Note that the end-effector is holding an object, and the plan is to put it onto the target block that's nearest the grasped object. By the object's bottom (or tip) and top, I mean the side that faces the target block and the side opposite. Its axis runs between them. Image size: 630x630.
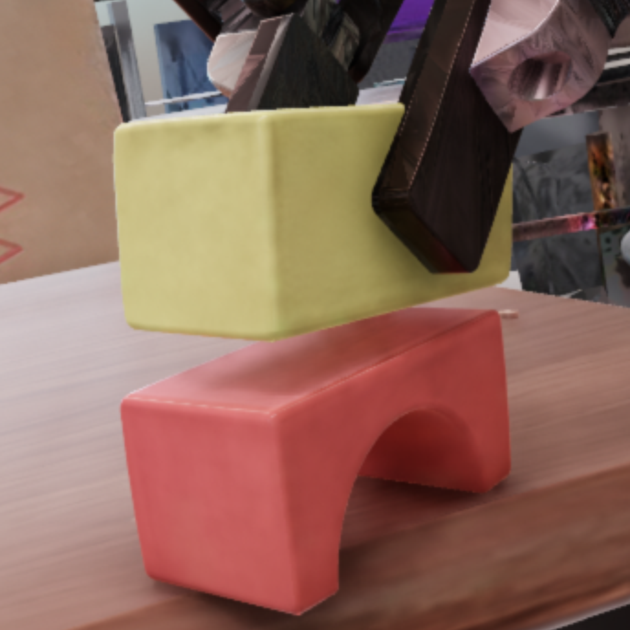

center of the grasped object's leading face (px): [327, 305]
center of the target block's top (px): [319, 349]
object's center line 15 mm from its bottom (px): [323, 206]
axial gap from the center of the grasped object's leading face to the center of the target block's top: 6.1 mm
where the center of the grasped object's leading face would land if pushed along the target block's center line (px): [331, 344]
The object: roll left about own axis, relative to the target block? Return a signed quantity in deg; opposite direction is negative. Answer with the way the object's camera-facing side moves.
1.9
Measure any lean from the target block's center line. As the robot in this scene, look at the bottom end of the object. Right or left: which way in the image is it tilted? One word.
left
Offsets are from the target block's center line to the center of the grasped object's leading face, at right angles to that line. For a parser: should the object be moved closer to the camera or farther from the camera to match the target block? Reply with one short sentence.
It should be moved closer to the camera.
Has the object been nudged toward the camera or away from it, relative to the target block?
Away from it
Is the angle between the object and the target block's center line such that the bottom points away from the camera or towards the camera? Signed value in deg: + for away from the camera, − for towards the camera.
-3.2
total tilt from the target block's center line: 5.0 degrees
